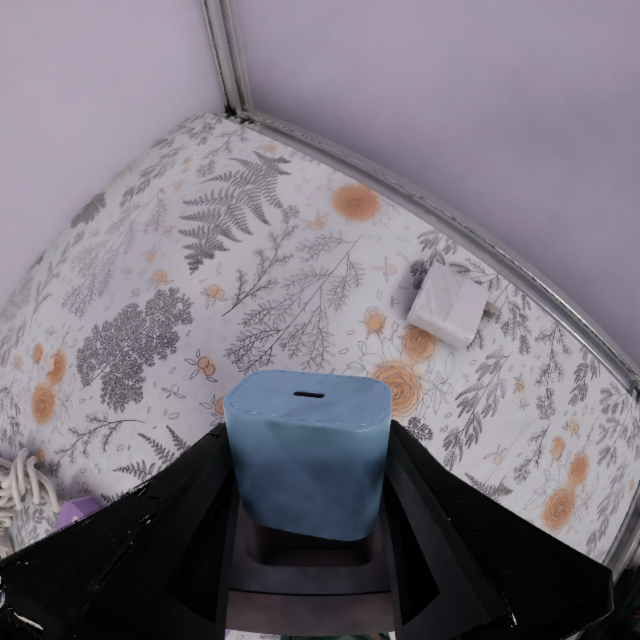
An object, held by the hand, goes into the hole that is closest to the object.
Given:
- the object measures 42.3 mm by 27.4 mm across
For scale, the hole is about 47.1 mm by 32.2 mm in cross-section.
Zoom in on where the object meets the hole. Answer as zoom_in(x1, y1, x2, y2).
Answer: zoom_in(160, 330, 460, 630)
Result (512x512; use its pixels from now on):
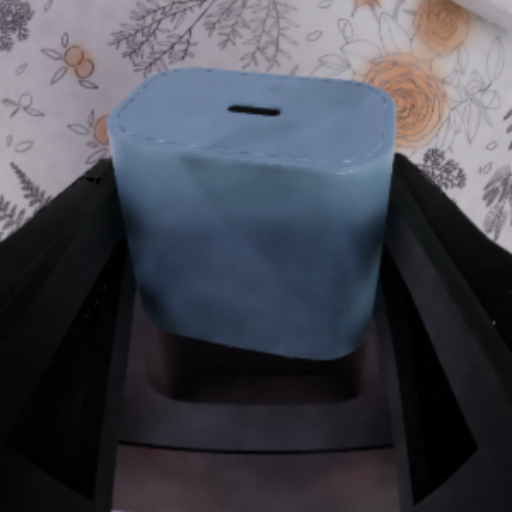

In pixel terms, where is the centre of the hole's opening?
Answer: [260, 346]

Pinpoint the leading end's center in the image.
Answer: [261, 344]

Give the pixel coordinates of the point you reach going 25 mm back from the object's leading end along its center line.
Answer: [258, 263]

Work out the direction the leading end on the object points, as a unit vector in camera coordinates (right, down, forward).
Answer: [0.01, 0.97, 0.26]

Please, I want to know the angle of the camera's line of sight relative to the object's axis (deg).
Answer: 37°

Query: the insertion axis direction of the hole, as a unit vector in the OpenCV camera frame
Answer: [0.02, 0.99, 0.17]

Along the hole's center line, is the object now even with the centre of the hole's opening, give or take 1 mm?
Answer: Yes

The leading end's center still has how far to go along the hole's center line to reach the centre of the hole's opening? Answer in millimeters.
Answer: 1 mm

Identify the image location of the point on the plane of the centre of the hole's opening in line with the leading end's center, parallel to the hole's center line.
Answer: [261, 346]

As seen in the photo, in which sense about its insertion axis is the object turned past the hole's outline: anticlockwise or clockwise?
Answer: clockwise

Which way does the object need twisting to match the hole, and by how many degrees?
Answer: Counterclockwise, 13°

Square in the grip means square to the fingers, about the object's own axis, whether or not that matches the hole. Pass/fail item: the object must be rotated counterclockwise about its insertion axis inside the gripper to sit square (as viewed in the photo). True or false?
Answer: True

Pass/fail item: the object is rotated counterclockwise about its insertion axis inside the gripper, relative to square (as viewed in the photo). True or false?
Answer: False

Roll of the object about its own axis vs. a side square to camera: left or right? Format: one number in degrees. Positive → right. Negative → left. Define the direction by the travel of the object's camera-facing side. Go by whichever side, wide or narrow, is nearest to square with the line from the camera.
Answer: -15

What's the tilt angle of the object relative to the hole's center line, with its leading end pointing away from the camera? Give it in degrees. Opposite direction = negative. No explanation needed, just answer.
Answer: 6

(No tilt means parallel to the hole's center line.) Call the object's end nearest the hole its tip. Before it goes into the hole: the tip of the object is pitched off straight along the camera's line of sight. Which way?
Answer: Away from the lens

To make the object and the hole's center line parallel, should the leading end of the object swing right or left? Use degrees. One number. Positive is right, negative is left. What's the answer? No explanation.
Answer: 0
